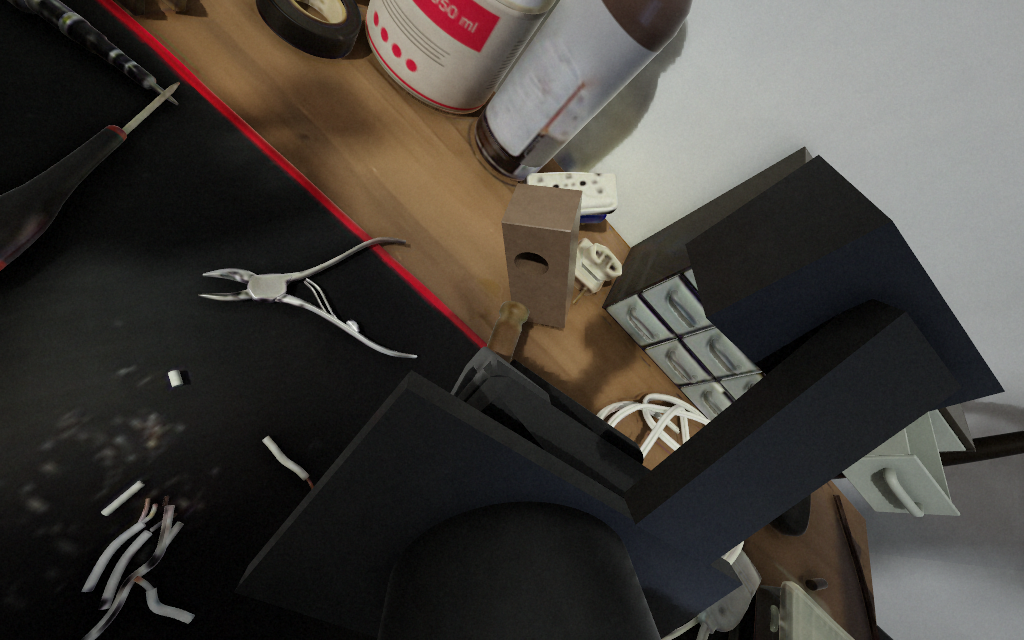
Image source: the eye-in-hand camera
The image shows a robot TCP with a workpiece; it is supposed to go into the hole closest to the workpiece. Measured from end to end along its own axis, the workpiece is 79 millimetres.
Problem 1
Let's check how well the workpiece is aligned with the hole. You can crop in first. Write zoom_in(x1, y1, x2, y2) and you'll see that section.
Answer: zoom_in(410, 210, 610, 410)
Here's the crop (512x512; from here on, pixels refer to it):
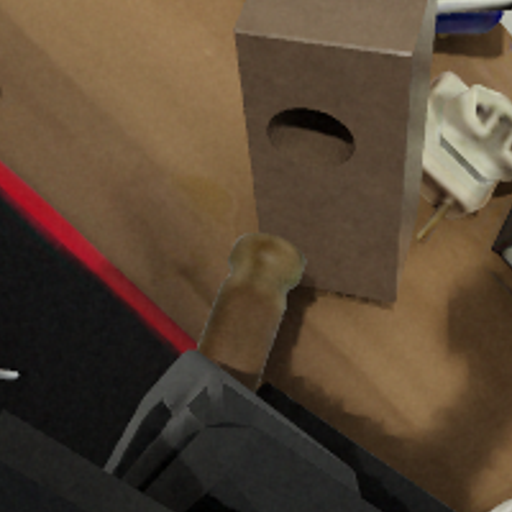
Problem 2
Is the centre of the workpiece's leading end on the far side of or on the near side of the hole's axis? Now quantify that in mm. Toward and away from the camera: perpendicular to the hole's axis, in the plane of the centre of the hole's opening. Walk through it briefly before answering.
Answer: Leading end at x=271, y=250, hole at x=310, y=138
Gap along the axis ≈ 34.0 mm
Pushed straight in, it lands at x=312, y=131
Its miss has a component of 7.8 px to the near side
Scale that way ≈ 2.96 px/mm
Offset = 7.8 / 2.96 = 2.6 mm
Answer: Near side, 2.6 mm
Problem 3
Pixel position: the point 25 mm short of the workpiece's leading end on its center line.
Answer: x=236, y=352
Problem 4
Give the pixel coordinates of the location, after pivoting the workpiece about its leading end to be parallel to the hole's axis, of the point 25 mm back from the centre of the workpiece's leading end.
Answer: x=236, y=353
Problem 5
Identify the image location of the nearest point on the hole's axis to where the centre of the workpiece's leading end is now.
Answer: x=270, y=257
